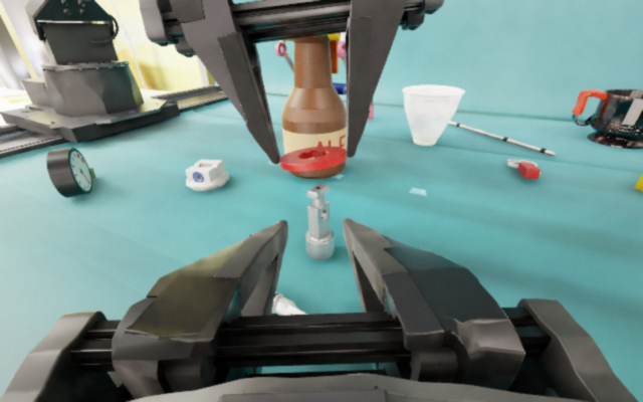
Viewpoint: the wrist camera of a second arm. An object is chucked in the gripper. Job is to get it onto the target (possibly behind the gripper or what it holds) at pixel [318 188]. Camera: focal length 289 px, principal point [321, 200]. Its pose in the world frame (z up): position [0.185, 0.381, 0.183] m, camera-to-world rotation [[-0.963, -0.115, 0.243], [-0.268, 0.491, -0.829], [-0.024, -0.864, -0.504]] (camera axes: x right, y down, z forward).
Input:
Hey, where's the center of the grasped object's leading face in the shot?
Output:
[313, 161]

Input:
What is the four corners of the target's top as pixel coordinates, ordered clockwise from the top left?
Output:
[307, 190], [319, 182], [328, 185], [317, 193]

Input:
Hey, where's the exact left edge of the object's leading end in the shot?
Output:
[280, 165]

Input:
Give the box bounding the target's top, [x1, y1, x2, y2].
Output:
[307, 182, 328, 193]

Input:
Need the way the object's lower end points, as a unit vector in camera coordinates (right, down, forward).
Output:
[0.12, 0.91, 0.39]

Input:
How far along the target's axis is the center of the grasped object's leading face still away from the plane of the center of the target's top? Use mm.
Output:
18.3 mm

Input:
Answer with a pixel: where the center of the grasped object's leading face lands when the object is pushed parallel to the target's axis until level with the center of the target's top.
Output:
[314, 186]

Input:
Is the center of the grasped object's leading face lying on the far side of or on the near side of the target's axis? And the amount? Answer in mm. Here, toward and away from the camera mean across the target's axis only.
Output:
far side, 2.2 mm

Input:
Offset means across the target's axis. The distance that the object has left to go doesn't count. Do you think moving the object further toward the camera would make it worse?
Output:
No

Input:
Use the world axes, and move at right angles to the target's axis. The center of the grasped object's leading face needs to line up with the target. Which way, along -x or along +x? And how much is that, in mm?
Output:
-x, 2.9 mm

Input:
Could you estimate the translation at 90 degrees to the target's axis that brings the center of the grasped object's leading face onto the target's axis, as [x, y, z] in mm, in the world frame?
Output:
[-2.9, 1.4, 0.0]

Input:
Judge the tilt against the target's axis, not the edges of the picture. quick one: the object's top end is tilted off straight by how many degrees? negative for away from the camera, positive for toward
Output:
-7°

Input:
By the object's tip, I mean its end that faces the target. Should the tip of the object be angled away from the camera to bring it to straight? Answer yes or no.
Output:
yes

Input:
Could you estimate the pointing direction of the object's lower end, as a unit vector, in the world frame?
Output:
[-0.13, 0.09, -0.99]

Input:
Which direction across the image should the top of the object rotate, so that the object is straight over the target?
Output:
Right

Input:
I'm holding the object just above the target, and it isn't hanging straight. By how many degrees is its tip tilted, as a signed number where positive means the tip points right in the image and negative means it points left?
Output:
5°

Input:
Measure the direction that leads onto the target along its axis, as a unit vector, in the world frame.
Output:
[0.00, 0.00, -1.00]
